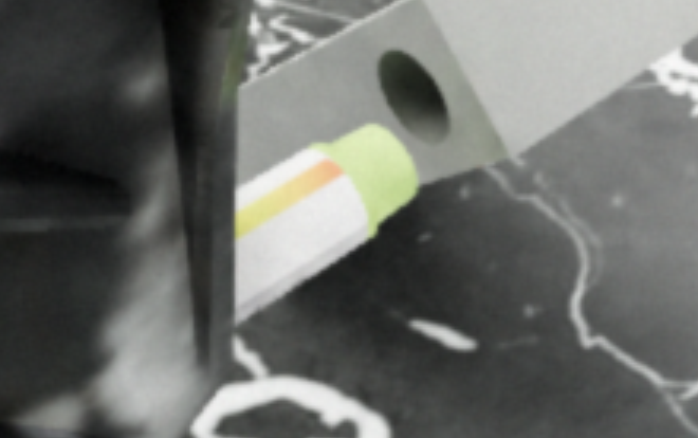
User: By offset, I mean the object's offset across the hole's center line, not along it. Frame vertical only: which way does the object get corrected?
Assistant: Toward the top
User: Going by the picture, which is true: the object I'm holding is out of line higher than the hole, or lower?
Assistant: lower
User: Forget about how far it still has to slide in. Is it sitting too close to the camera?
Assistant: Yes
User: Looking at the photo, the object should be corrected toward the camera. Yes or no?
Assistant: No
